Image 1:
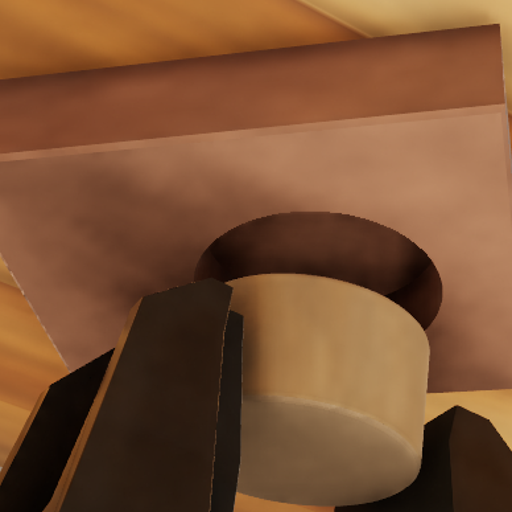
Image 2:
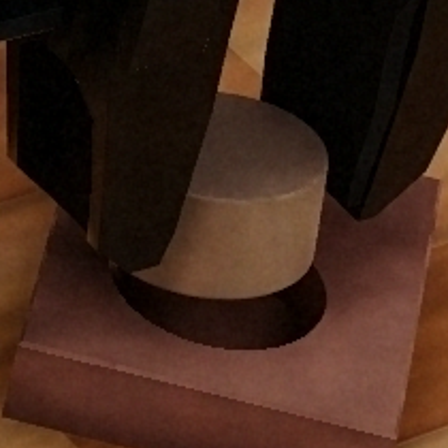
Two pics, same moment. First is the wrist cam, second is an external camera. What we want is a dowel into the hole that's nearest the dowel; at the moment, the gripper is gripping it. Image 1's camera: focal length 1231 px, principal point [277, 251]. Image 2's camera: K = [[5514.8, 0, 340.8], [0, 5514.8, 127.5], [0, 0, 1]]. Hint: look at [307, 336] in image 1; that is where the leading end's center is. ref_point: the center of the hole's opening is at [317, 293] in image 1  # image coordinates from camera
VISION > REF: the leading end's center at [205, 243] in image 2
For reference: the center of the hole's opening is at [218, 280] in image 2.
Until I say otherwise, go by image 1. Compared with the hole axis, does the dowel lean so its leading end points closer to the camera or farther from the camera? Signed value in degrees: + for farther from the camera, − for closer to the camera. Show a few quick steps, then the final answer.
If it were straight, the dowel would be seen about 55° from end-on
It's seen about 61° from end-on
Its tail end leans 61 - 55 = 6° farther from the camera, so its leading end points closer to the camera
Final answer: -6

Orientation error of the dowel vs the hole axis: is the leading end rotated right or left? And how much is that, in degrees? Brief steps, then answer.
Leading end at [307, 336]
10 mm back along its center line: [296, 418]
If it were straight, that would be at [302, 414]
The difference has a component of 6.0 px left
At about 9.44 px/mm, that's 6.0 / 9.44 = 0.6 mm
Its tail end leans asin(0.6 / 10) = 3° that way, so its leading end points right
Final answer: 3 deg right

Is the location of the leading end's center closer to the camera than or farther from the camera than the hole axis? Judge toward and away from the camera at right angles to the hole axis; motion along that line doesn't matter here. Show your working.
Image 1: leading end at [307, 336], hole at [317, 293]
Image 2: leading end at [205, 243], hole at [218, 280]
Let g be the gap along the axis, d the offset away from image 1's camera, and s the offset to the right in image 1
s ≈ -0.8 mm
In image 1 it looks 4.9 mm out along the axis: 0.8 g + 0.6 d = 4.9
In image 2 it looks -2.7 mm across the axis (right is positive): -0.98 d - 0.2 s = -2.7
Solving: g = 3.9 mm, d = 2.9 mm
Final answer: farther
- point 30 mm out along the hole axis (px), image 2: [268, 86]
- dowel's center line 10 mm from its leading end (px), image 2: [216, 175]
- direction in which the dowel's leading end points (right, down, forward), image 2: [-0.14, 0.86, 0.49]
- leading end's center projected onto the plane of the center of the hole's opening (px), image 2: [199, 268]
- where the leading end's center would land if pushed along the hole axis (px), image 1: [309, 308]

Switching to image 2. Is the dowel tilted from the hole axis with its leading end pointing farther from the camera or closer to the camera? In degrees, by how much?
5 deg closer

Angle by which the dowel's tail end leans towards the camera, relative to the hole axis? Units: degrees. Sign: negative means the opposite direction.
-5
